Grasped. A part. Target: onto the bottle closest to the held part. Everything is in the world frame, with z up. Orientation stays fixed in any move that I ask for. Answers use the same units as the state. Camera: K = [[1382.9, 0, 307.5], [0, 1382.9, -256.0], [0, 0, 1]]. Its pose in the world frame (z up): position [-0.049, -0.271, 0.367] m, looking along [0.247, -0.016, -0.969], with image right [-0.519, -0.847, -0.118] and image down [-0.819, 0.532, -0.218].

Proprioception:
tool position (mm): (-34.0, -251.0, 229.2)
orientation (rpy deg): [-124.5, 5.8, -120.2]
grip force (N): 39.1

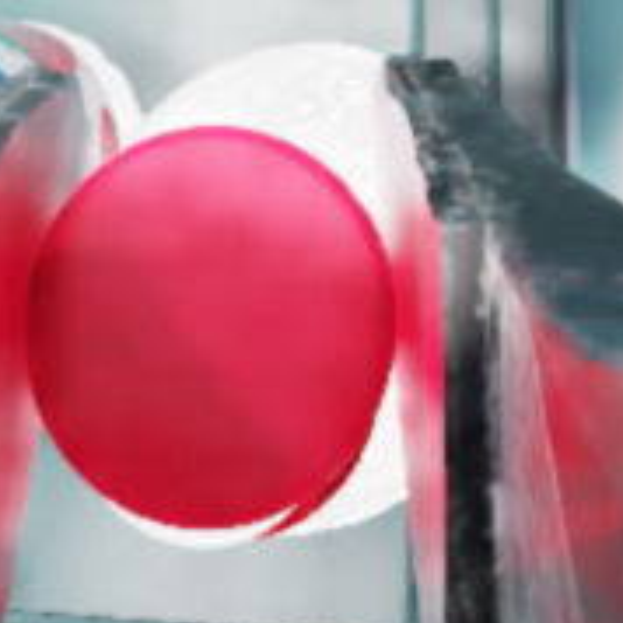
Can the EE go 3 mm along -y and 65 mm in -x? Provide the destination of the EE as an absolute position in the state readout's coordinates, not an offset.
(-99.0, -254.0, 229.2)
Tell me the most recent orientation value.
[-124.5, 5.8, -120.2]
